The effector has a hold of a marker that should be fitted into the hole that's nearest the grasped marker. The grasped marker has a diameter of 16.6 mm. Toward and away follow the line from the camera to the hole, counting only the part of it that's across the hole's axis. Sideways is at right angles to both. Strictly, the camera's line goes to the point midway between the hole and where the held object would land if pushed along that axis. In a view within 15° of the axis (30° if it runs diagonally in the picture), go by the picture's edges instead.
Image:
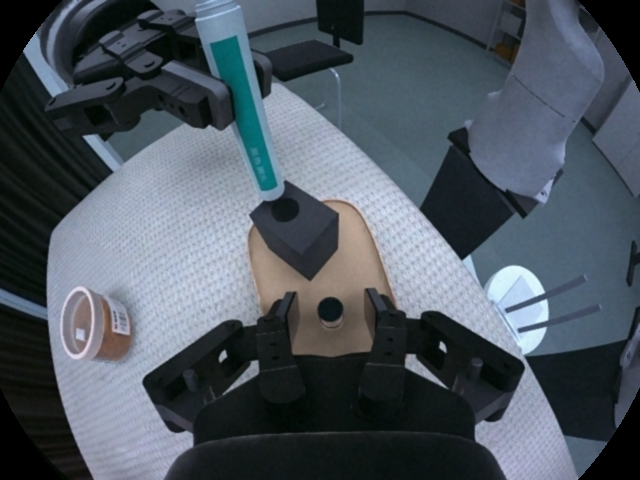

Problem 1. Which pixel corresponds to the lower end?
x=270, y=190
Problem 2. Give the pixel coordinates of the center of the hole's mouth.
x=285, y=209
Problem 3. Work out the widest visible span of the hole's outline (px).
29
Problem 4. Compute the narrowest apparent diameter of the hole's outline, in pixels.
24
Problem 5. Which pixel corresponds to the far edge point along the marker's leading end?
x=267, y=180
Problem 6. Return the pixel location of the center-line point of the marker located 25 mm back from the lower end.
x=261, y=160
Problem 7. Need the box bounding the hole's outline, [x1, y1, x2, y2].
[270, 197, 299, 222]
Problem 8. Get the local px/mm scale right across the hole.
1.6
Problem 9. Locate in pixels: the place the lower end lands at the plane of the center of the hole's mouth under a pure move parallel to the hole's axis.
x=275, y=201
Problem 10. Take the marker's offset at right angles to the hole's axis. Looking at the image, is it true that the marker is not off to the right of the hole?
Yes
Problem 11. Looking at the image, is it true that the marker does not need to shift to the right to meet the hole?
No
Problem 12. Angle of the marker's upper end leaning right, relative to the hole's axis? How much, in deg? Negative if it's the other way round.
1.0
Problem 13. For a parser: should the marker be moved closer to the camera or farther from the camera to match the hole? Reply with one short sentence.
It should be moved closer to the camera.
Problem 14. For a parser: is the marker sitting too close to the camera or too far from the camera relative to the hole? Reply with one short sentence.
It is too far from the camera.
